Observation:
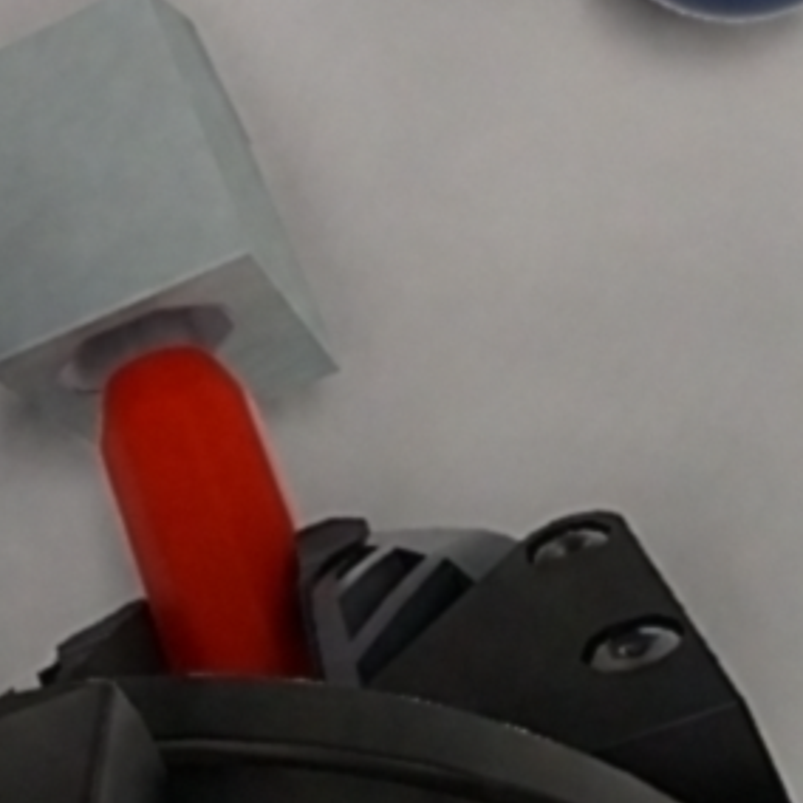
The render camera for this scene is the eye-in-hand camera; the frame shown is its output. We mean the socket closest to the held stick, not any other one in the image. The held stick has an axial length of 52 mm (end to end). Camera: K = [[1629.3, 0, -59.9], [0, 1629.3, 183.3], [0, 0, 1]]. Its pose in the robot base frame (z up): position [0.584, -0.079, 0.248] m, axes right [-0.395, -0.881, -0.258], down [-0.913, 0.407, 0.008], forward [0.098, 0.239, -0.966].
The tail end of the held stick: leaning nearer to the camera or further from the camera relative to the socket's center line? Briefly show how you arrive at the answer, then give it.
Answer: If it were straight, the held stick would be seen about 70° from end-on
It's seen about 68° from end-on
Its tail end leans 70 - 68 = 2° nearer to the camera, so its leading end points further from the camera
=> Nearer
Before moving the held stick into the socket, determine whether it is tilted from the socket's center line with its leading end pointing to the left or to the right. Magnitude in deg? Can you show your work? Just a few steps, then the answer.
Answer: Leading end at (156, 370)
30 mm back along its center line: (242, 613)
If it were straight, that would be at (245, 615)
The difference has a component of 2.0 px to the left
At about 9.15 px/mm, that's 2.0 / 9.15 = 0.2 mm
Its tail end leans asin(0.2 / 30) = 0° that way
=> 0°
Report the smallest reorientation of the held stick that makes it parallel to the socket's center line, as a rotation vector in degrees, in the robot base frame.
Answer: [0, -3, 0]
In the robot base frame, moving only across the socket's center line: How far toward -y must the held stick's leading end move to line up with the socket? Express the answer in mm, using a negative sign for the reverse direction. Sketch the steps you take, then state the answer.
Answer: Move to the right ≈ -0.2 mm, along [-0.07, -0.98, -0.16]
Move further from the camera ≈ -0.5 mm, along [-0.39, 0.18, -0.90]
y: -0.2 × -0.98 + -0.5 × 0.18 = 0.1 mm
=> -0.1
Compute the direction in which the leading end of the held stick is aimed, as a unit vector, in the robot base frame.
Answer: [0.90, 0.00, -0.44]
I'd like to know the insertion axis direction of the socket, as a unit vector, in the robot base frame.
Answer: [0.92, 0.00, -0.39]
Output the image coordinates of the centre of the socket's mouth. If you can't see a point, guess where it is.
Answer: (148, 350)
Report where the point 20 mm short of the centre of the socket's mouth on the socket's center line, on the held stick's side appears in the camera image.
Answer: (204, 507)
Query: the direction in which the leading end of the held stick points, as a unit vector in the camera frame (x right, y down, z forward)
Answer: [-0.24, -0.83, 0.51]
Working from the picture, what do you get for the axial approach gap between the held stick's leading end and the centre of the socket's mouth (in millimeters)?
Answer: 2.6 mm
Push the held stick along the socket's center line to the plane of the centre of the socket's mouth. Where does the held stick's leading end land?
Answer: (149, 351)
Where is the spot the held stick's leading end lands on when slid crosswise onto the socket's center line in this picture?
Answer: (155, 369)
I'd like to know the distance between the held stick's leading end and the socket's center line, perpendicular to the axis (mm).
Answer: 0.6 mm
